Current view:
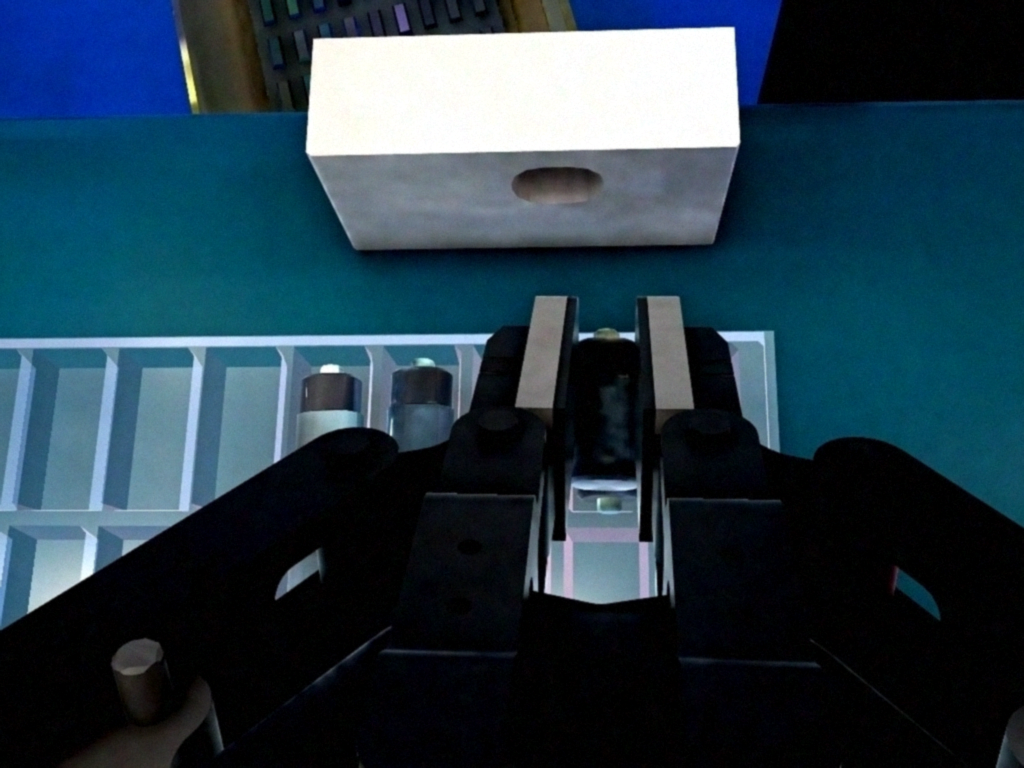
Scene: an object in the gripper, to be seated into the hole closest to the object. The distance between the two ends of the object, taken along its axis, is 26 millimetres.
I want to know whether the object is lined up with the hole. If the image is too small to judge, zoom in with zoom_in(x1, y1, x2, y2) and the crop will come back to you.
zoom_in(250, 70, 790, 610)
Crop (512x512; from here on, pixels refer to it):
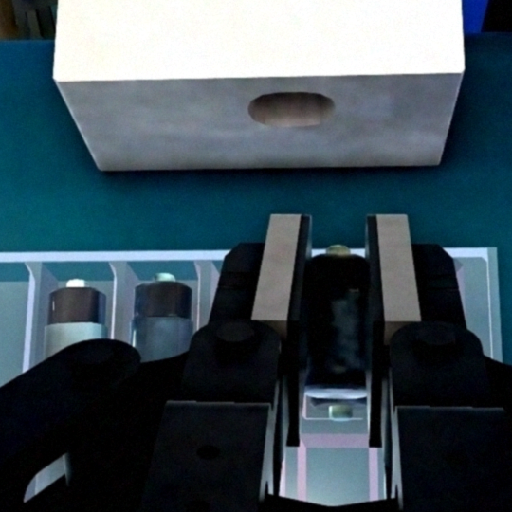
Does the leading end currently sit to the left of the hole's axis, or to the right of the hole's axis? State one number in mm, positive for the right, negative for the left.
+8.1
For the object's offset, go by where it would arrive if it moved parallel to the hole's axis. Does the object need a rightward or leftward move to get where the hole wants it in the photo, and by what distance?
Leftward, 8.1 mm
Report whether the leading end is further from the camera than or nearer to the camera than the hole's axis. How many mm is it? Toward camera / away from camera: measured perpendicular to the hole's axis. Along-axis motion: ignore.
4.0 mm further
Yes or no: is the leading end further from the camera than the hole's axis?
yes
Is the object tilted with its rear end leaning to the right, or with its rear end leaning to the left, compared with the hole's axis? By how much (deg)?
1° left
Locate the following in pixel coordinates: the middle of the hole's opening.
(291, 109)
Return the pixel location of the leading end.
(338, 247)
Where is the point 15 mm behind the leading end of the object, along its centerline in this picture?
(337, 329)
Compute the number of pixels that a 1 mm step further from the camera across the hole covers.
2.4
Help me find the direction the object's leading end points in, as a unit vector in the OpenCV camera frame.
[0.03, -0.96, 0.28]
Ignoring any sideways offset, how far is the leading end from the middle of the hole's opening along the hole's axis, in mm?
25.2 mm
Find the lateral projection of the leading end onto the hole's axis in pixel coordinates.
(292, 241)
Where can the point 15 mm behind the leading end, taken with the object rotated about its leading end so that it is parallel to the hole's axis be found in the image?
(339, 329)
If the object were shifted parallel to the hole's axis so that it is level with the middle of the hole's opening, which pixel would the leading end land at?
(336, 118)
